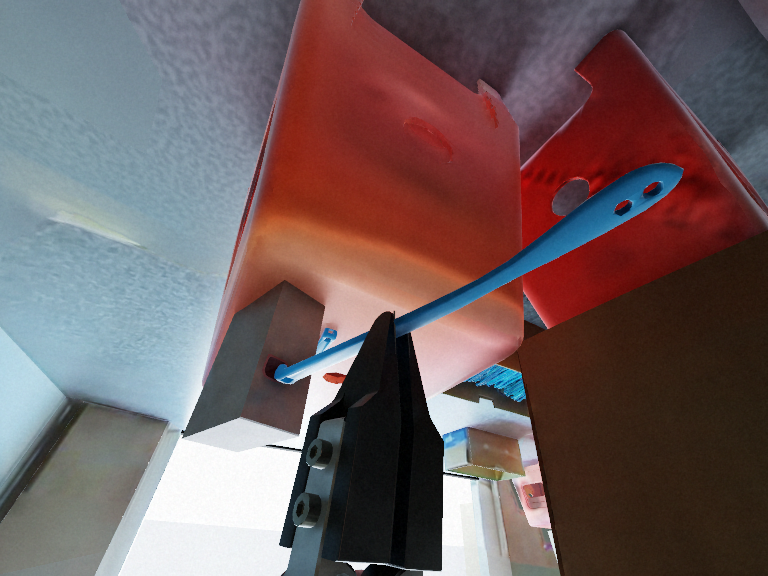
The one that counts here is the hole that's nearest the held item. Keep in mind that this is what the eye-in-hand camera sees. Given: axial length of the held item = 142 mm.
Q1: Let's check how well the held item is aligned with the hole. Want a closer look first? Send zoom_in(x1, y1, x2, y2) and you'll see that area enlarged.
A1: zoom_in(250, 340, 350, 440)
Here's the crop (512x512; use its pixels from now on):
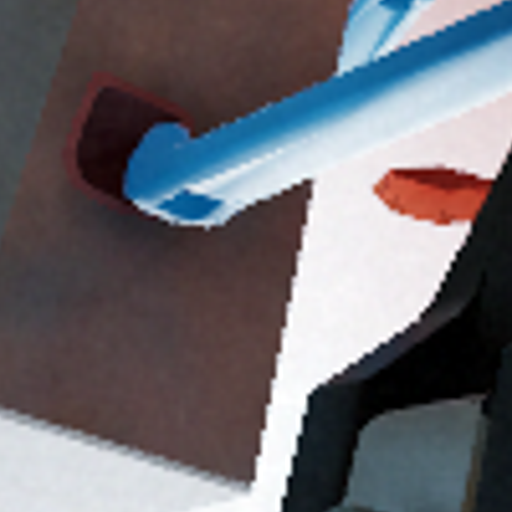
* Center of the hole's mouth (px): [130, 148]
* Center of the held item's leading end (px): [164, 187]
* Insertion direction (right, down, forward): [-0.76, 0.40, 0.52]
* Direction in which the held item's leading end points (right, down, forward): [-0.72, 0.44, 0.54]
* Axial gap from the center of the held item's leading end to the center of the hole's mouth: 1.3 mm
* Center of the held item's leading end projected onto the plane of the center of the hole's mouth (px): [155, 191]
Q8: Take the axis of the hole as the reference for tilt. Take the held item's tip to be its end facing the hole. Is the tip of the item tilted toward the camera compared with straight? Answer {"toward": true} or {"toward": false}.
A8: {"toward": false}
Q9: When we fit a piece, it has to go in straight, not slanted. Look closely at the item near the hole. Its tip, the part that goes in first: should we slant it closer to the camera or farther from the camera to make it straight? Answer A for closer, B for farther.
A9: A
